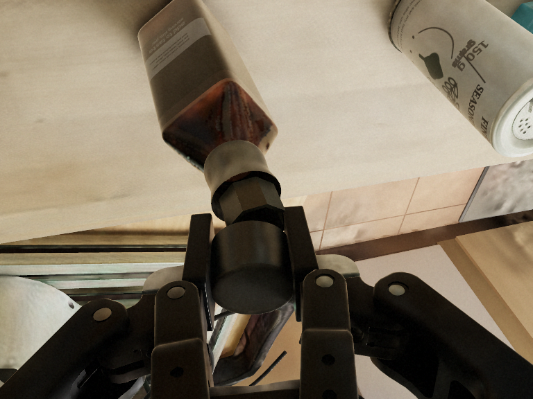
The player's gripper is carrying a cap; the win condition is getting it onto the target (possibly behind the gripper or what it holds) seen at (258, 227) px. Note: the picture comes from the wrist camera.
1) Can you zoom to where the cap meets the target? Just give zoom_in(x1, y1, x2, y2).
zoom_in(160, 190, 330, 360)
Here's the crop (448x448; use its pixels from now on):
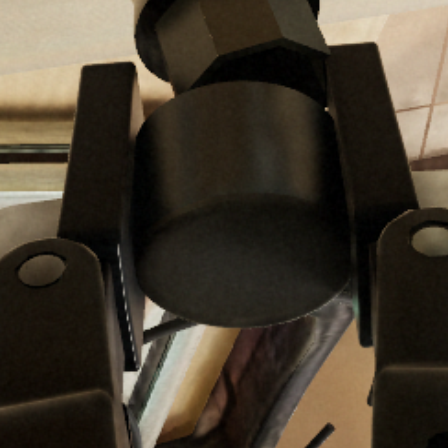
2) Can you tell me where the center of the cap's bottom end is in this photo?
(238, 151)
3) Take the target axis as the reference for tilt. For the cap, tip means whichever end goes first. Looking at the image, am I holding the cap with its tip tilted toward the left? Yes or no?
No
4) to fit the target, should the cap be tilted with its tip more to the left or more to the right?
left
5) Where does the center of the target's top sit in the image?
(259, 98)
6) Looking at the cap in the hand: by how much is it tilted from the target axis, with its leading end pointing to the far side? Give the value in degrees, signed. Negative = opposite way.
3
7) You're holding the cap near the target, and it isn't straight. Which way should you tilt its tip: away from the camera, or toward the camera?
toward
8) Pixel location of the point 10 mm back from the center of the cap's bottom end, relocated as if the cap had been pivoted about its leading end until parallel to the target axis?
(259, 211)
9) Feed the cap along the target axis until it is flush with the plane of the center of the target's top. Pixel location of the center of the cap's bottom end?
(225, 115)
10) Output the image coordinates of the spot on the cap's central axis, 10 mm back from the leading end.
(242, 213)
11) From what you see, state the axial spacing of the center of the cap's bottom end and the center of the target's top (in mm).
6.4
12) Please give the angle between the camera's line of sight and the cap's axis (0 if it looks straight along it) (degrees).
50
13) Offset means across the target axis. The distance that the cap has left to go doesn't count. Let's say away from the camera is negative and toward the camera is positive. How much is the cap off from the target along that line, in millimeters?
-0.8 mm
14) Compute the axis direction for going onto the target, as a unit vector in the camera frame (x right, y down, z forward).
[-0.28, -0.68, 0.67]
